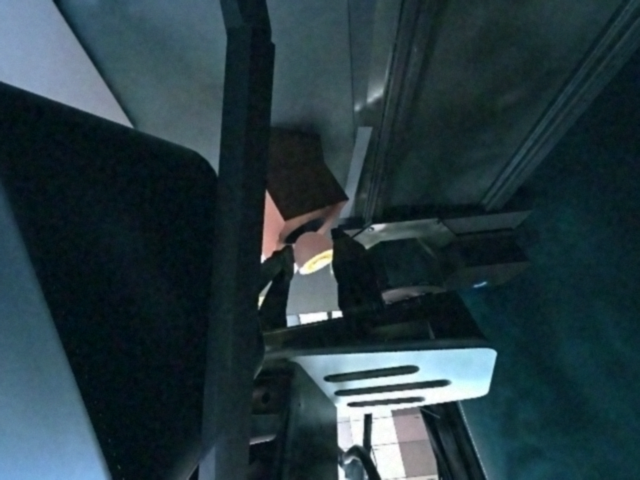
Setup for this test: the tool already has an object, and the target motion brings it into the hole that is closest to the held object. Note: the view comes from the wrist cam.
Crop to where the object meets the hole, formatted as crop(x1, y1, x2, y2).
crop(250, 210, 350, 310)
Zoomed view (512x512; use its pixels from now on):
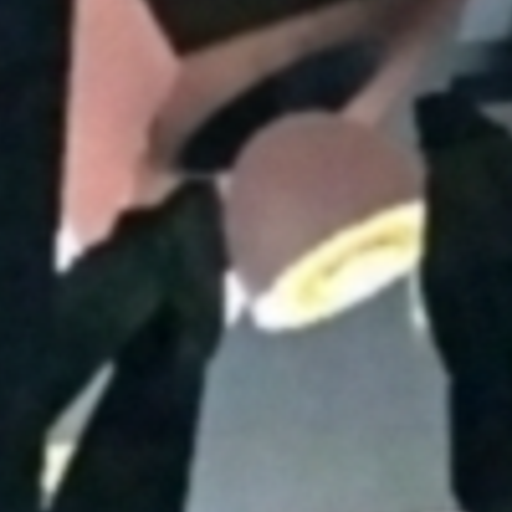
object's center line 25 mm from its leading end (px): (343, 247)
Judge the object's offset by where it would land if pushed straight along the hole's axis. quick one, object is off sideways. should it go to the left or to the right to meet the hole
to the right
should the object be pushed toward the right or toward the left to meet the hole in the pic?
toward the right
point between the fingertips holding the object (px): (328, 153)
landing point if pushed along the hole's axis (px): (272, 126)
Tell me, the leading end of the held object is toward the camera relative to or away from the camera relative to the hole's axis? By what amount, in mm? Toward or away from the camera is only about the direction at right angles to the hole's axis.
Hard to tell from this view: somewhere between 0.0 mm and 13.0 mm away. I'd look again from closer, or from another side.
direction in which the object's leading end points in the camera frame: [-0.48, -0.79, 0.37]
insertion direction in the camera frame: [-0.50, -0.83, 0.23]
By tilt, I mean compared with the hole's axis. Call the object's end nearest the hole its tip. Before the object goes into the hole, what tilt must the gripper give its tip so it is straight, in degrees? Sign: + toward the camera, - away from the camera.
+9°
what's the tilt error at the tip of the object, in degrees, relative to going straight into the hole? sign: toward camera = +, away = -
-9°
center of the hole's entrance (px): (282, 112)
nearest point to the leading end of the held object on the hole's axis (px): (284, 116)
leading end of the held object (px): (275, 129)
